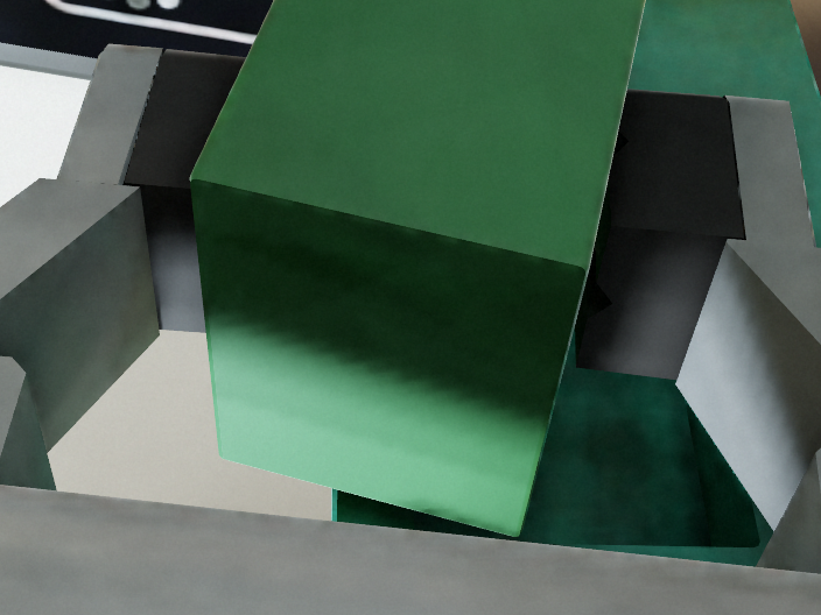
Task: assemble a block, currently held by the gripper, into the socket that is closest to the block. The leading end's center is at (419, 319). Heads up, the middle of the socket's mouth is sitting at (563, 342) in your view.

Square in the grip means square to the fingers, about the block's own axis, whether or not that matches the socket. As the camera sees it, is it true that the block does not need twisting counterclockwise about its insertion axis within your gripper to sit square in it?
No

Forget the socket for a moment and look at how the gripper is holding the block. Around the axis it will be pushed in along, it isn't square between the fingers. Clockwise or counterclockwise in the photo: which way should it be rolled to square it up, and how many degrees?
counterclockwise, 10 degrees

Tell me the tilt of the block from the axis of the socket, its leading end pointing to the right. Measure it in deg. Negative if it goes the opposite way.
0

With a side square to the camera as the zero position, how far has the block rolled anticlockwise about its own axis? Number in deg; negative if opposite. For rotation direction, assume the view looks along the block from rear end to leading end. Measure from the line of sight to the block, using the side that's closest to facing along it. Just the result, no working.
-9

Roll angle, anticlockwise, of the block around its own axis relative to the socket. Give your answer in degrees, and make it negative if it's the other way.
-15

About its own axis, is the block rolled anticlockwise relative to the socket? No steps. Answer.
no

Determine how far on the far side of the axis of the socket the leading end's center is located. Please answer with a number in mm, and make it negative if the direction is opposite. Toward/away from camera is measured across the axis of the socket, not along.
-3.4

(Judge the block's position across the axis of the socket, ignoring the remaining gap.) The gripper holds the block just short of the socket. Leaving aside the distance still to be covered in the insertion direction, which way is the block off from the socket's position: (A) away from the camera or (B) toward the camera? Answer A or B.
B

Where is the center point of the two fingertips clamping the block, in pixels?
(435, 116)

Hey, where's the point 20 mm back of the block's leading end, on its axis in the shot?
(434, 176)

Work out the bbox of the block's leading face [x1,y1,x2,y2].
[216, 142, 594, 541]

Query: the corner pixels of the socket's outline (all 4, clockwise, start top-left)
(403, 177), (684, 181), (761, 547), (414, 541)

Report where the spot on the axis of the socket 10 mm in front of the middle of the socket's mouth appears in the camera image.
(578, 278)

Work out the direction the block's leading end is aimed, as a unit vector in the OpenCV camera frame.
[0.00, 0.65, 0.76]

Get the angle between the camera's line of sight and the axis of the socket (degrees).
36

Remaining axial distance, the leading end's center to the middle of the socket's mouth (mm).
4.3 mm

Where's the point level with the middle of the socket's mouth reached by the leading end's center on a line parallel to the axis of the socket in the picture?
(417, 345)

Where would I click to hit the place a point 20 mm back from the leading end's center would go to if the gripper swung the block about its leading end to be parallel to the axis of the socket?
(434, 174)
